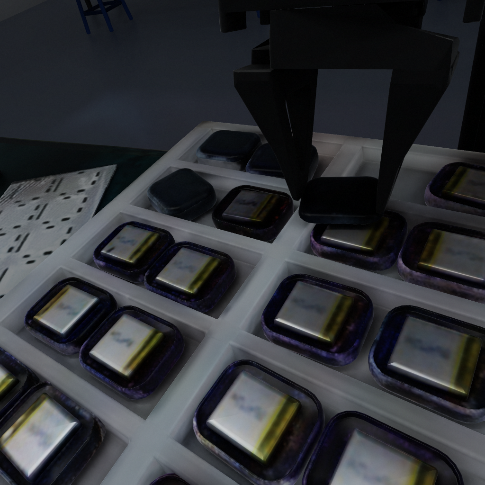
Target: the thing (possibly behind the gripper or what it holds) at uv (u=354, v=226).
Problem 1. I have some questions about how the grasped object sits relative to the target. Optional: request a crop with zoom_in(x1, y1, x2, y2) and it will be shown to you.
zoom_in(270, 130, 410, 270)
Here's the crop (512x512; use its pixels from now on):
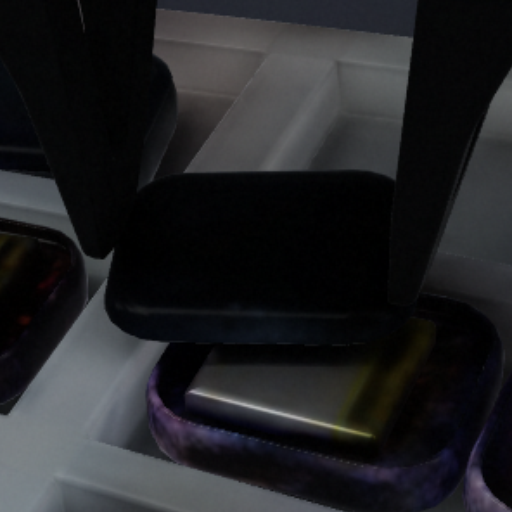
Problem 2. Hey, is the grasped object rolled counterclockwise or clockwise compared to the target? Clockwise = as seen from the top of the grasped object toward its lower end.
Counterclockwise
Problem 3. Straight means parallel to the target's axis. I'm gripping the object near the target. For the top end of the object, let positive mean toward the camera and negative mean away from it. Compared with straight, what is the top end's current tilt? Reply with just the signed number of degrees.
2
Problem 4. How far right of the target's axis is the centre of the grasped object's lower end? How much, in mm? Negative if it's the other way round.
-6.6
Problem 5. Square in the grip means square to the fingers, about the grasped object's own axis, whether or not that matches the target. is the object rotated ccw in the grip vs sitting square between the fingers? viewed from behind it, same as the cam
yes
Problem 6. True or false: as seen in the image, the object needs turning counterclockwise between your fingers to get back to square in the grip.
False
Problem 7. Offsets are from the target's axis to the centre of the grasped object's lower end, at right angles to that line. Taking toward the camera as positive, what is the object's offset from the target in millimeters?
-17.9 mm
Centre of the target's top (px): (309, 354)
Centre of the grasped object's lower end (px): (260, 257)
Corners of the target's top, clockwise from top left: (251, 279), (439, 317), (376, 440), (180, 391)
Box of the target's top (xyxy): [180, 279, 439, 440]
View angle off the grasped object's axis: 49 degrees
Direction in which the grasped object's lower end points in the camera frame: [0.21, 0.68, 0.70]
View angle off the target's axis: 47 degrees
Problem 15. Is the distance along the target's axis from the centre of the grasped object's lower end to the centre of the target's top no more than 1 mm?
No
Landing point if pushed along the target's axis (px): (262, 279)
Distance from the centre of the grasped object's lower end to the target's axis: 19.1 mm
